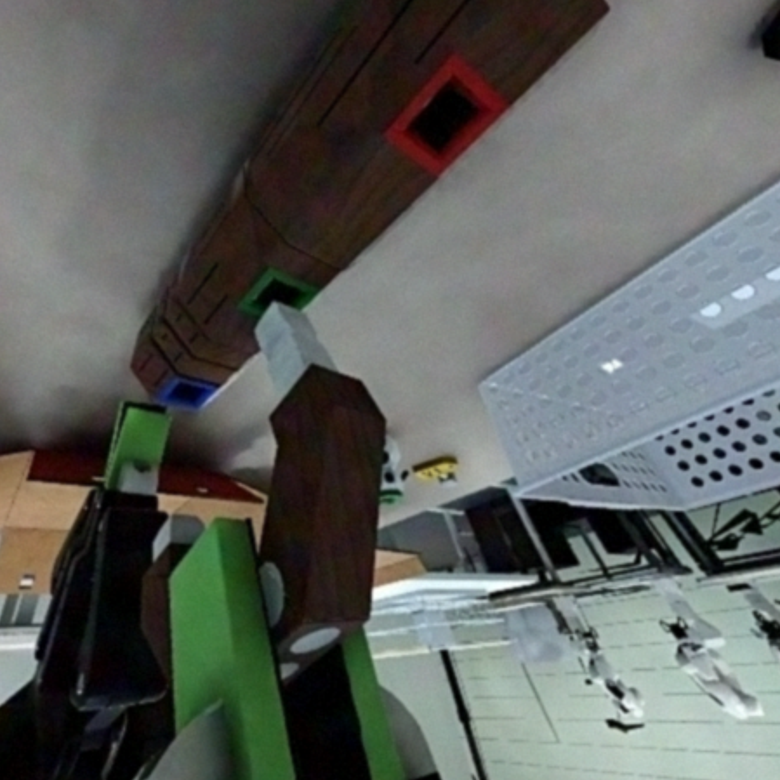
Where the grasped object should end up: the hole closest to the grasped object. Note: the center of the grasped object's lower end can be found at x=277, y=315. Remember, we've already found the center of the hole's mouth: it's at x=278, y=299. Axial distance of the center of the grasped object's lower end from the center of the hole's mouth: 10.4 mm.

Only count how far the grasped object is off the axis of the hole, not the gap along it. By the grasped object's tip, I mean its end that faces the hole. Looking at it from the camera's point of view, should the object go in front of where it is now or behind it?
behind
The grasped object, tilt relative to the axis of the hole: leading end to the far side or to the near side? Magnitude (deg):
11.7° to the far side
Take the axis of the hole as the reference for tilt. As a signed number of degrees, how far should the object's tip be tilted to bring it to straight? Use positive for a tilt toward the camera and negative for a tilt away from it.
+11.7°
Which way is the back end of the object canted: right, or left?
It's canted right.
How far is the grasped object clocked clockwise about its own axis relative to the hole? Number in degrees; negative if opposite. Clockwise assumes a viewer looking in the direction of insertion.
1.6
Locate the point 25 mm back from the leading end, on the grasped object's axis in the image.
x=302, y=371
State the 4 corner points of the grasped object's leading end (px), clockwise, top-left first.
x=272, y=297, x=298, y=308, x=281, y=332, x=255, y=322
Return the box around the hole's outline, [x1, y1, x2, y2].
[249, 278, 307, 317]
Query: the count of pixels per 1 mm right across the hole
2.9
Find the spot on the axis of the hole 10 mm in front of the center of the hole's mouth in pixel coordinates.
x=281, y=321
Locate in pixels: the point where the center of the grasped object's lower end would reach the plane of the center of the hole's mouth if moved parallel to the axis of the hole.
x=273, y=292
